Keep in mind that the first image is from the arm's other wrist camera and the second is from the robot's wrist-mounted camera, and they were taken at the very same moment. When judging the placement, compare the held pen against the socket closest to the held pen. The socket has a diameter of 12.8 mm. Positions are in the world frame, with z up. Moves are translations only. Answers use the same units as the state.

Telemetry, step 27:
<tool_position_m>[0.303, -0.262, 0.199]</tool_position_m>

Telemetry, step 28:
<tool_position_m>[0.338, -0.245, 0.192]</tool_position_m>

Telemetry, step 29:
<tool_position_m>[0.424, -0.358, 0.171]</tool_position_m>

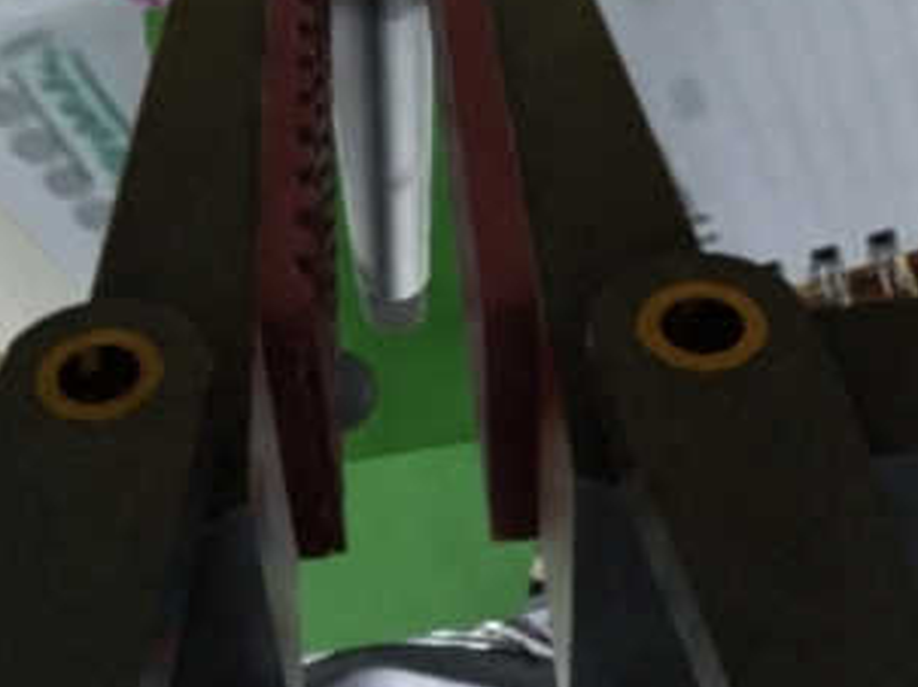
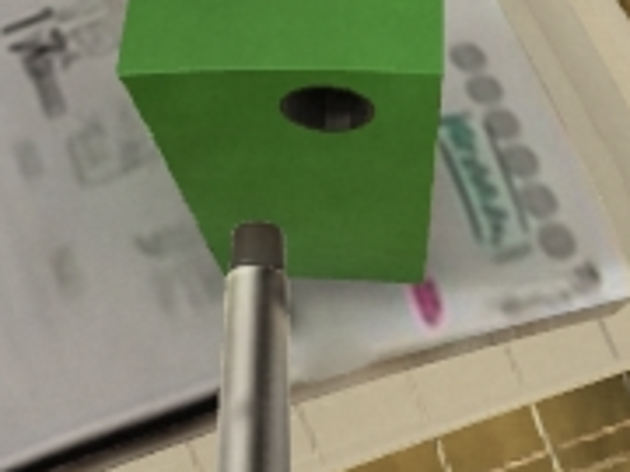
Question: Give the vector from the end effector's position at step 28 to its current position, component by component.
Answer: [0.086, -0.113, -0.021]
